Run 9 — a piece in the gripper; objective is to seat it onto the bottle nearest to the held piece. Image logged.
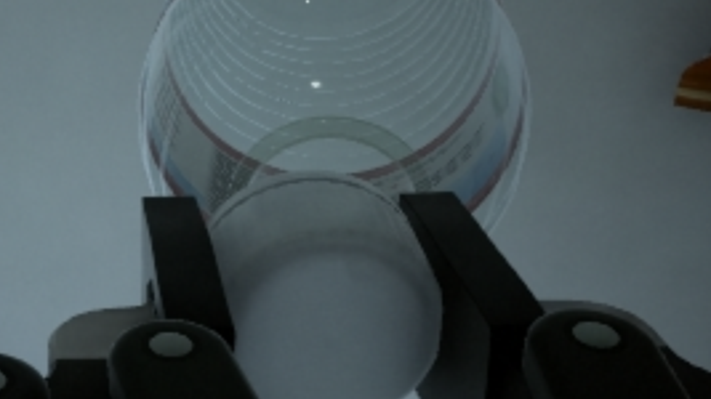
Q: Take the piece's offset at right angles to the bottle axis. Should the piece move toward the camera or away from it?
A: away
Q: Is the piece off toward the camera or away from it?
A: toward
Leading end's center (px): [303, 271]
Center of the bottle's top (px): [329, 214]
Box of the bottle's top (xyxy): [225, 119, 437, 303]
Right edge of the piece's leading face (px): [417, 263]
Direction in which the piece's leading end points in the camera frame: [0.01, -0.42, 0.91]
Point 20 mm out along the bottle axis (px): [330, 284]
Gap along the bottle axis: 0.0250 m
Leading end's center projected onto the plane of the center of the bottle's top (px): [304, 184]
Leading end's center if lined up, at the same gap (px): [331, 304]
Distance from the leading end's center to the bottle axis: 0.0059 m
